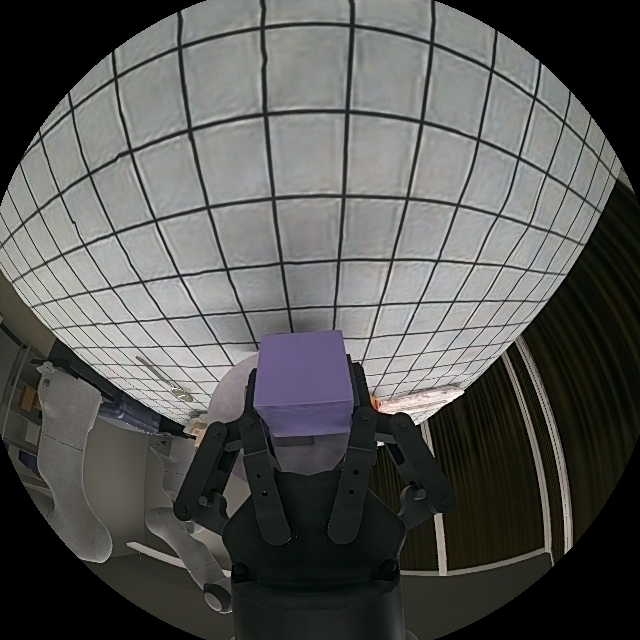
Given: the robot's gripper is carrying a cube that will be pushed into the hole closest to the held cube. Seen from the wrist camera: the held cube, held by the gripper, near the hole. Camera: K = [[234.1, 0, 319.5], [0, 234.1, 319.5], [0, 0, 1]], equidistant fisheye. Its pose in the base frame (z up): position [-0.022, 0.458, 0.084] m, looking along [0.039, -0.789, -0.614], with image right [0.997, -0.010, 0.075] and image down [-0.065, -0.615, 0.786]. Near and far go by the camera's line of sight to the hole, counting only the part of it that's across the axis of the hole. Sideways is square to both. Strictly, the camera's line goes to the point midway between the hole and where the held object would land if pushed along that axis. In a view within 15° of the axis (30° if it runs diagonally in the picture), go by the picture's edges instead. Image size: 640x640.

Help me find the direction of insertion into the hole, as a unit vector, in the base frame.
[0.00, -1.00, 0.00]

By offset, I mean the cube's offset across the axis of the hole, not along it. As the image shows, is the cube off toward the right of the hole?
Yes

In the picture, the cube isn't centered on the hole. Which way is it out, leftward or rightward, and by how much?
Rightward, 25.6 mm

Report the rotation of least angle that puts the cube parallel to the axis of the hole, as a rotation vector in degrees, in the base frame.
[9, 0, -1]

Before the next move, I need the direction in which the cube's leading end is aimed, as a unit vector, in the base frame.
[0.02, -0.99, 0.15]

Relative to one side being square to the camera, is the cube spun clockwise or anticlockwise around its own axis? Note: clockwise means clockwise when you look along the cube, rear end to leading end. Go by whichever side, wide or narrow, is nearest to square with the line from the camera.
Clockwise

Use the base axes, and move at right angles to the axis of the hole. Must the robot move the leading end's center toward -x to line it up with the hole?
Yes

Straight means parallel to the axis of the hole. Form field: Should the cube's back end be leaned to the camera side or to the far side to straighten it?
The back end should be leaned 9° to the camera side.

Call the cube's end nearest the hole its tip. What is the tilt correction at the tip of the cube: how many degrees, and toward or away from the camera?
9° away from the camera

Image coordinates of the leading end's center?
[310, 404]

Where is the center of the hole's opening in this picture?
[276, 414]

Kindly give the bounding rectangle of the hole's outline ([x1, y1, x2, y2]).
[241, 382, 314, 446]

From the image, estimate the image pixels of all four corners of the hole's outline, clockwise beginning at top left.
[244, 385], [310, 382], [314, 445], [241, 446]

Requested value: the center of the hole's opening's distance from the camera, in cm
18.1 cm

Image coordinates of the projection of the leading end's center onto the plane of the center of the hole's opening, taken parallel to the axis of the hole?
[311, 409]
